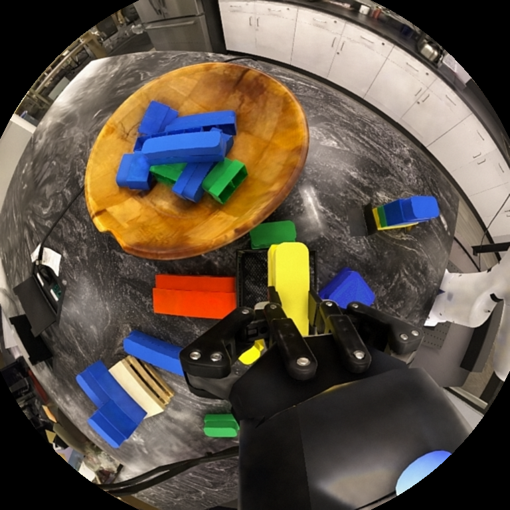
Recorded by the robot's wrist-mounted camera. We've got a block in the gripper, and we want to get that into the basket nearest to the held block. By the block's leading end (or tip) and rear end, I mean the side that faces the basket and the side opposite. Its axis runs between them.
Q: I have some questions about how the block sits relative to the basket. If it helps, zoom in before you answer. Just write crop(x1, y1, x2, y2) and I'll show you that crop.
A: crop(200, 200, 360, 360)
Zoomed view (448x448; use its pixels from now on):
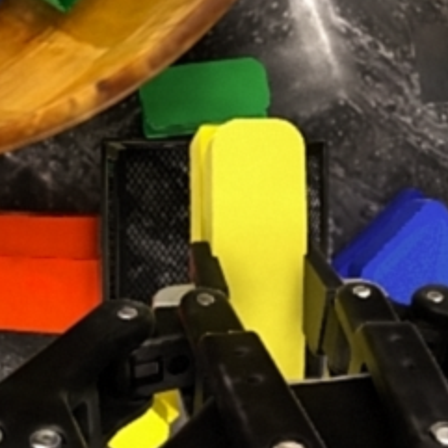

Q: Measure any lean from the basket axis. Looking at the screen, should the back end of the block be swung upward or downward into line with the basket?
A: downward

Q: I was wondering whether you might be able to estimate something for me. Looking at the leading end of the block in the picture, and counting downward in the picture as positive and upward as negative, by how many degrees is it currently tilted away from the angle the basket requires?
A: +4°

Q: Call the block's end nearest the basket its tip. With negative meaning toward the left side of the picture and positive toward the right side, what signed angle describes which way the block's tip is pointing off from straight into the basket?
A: -2°

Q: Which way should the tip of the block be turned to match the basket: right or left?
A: Right

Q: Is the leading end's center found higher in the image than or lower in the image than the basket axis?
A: higher

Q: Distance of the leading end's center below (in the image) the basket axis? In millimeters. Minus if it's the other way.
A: -4.6

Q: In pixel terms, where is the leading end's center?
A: [230, 260]

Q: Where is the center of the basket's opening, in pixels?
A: [216, 265]

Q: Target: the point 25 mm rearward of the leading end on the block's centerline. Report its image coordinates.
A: [241, 265]

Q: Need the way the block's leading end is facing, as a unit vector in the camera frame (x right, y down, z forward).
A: [-0.02, 0.12, 0.99]

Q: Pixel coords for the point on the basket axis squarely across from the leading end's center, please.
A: [220, 272]
